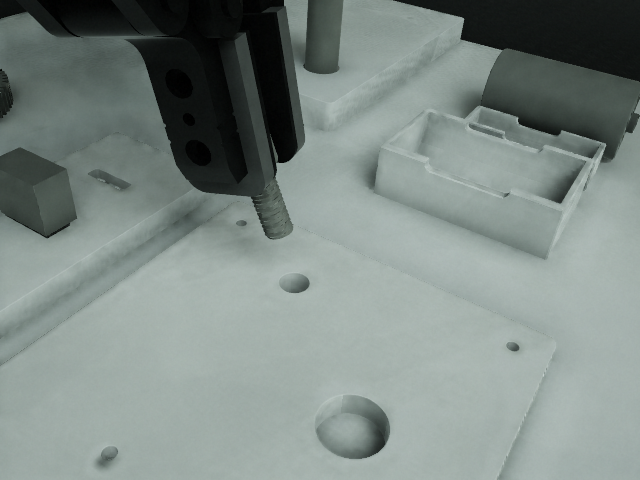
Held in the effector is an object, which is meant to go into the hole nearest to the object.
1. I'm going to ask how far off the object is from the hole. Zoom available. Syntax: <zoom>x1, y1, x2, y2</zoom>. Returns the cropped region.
<zoom>190, 180, 350, 340</zoom>
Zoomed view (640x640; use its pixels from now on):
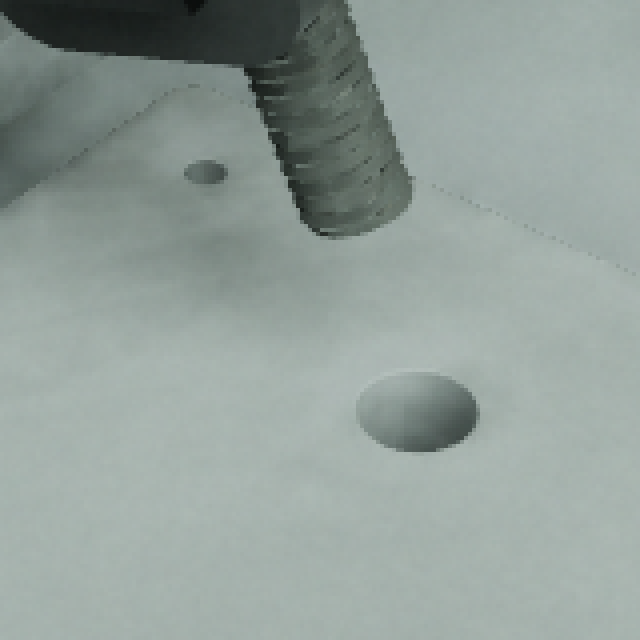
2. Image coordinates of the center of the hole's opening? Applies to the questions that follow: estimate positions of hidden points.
[416, 409]
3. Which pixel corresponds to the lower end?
[358, 207]
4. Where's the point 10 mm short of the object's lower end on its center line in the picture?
[311, 80]
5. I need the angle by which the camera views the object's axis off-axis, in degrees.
63
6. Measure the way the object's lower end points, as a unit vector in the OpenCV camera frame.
[0.28, 0.83, 0.49]
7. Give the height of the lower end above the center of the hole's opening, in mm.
16.7
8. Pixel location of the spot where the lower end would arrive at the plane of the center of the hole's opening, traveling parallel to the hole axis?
[352, 394]
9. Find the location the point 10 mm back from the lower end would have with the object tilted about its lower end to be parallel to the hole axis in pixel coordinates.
[362, 85]
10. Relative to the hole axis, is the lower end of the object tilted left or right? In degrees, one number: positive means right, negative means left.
19
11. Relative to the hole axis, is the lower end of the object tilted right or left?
Right
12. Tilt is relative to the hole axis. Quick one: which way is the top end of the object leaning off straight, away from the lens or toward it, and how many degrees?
Away from the lens, 8°
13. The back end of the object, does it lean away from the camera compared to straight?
Yes
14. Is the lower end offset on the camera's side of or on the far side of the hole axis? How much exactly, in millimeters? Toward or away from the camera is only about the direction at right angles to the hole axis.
1.4 mm to the far side
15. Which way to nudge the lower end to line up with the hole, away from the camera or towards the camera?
Towards
